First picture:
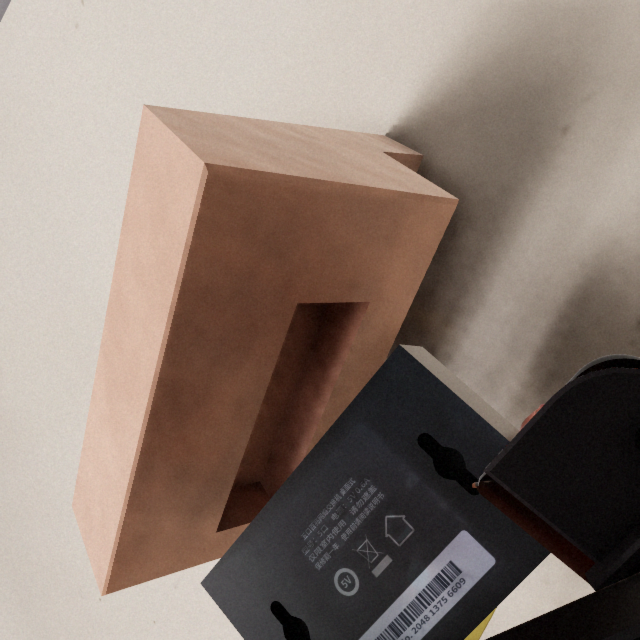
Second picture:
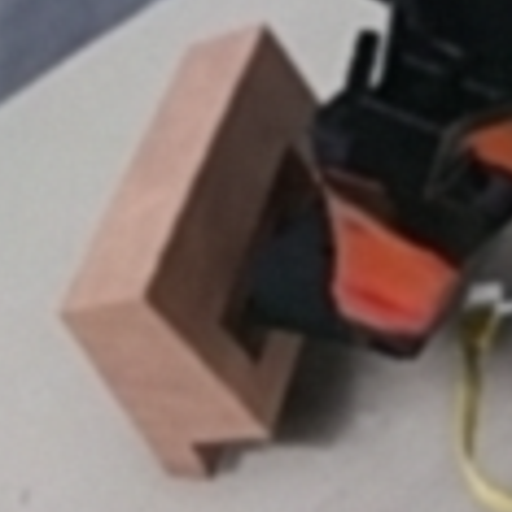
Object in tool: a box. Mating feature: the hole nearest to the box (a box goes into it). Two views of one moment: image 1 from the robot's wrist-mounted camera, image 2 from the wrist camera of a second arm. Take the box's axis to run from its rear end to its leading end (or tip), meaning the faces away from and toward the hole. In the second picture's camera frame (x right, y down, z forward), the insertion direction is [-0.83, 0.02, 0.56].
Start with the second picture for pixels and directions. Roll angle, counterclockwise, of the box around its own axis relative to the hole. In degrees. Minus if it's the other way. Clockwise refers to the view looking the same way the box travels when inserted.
-22
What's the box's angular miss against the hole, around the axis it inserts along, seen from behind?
22 degrees clockwise
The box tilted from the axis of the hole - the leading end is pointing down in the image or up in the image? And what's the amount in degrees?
19 degrees up
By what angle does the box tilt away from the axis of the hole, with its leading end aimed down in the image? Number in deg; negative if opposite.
-19
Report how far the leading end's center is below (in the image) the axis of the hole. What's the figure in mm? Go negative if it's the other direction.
-2.2
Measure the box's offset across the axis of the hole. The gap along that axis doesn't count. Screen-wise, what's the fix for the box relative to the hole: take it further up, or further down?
Take it further down on the screen.
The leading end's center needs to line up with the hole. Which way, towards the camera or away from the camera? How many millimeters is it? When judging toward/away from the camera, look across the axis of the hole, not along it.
0.3 mm away
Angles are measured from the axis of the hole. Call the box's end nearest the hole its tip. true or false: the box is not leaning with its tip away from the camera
true
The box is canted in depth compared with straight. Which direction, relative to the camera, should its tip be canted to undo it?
Away from the camera
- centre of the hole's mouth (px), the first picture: (287, 425)
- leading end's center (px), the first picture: (312, 463)
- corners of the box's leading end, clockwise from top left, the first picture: (399, 344), (422, 346), (245, 556), (200, 583)
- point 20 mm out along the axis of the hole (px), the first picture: (324, 476)
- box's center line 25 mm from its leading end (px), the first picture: (381, 535)
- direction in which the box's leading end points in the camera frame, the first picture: [-0.69, -0.64, 0.34]
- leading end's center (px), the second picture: (312, 234)
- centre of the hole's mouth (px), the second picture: (274, 248)
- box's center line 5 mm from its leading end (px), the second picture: (326, 237)
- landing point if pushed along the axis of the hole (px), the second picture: (272, 242)
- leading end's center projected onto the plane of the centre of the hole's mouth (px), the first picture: (283, 423)
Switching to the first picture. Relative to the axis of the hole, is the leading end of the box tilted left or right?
left
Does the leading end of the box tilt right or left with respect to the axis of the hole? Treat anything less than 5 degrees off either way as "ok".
left
